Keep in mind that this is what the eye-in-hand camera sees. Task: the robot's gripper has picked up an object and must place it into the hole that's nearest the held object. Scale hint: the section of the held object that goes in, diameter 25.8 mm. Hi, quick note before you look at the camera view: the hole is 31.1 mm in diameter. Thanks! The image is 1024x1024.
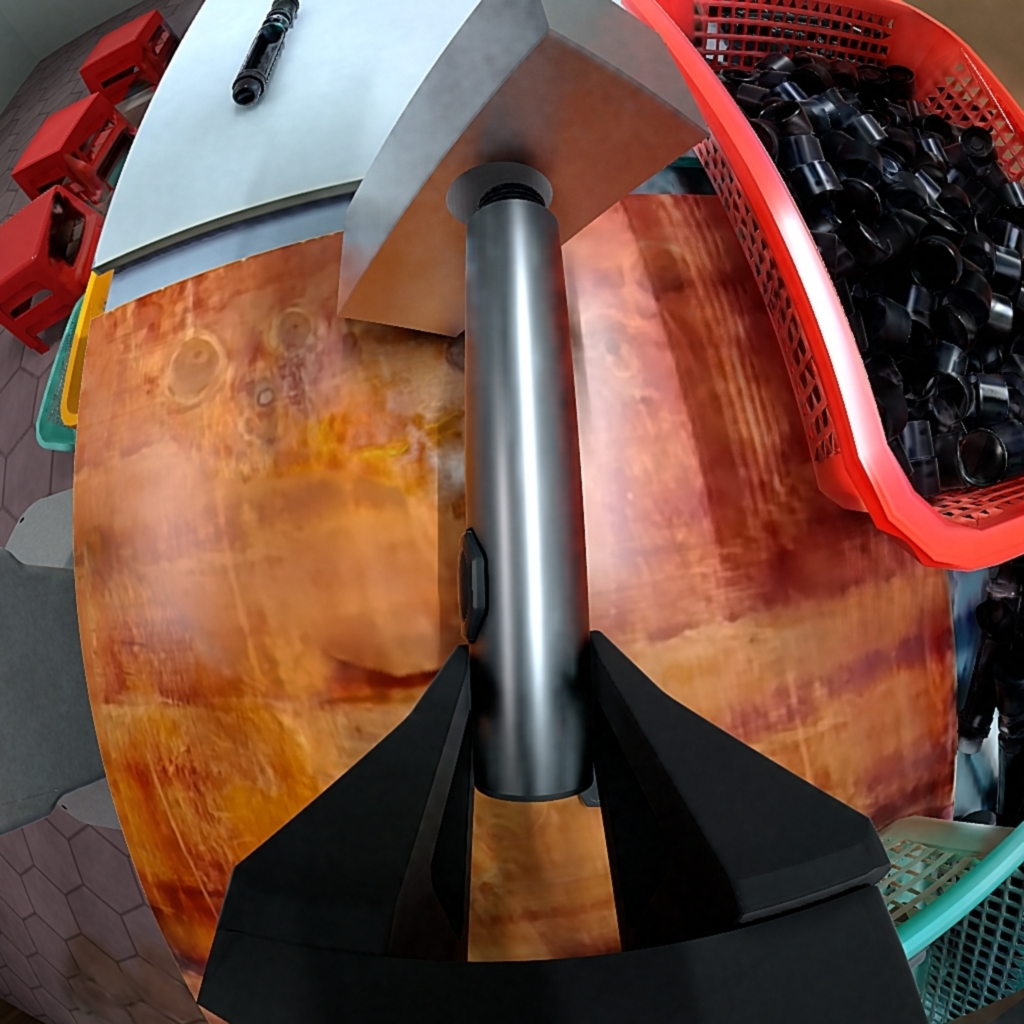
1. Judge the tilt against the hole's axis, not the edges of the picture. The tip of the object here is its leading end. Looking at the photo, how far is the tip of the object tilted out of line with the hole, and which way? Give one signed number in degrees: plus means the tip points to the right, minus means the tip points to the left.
2°

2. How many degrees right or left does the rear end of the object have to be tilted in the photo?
2° right.

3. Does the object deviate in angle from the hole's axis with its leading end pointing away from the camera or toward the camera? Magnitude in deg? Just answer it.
away, 3°

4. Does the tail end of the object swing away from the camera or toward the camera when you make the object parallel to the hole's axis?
away
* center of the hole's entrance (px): [499, 198]
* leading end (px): [511, 203]
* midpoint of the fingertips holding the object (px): [528, 659]
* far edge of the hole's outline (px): [503, 230]
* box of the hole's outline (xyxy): [446, 161, 552, 230]
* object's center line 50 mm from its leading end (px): [517, 346]
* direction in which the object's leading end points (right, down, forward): [-0.03, -0.98, 0.20]
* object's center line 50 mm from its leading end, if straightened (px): [527, 350]
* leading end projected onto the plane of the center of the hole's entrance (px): [510, 198]
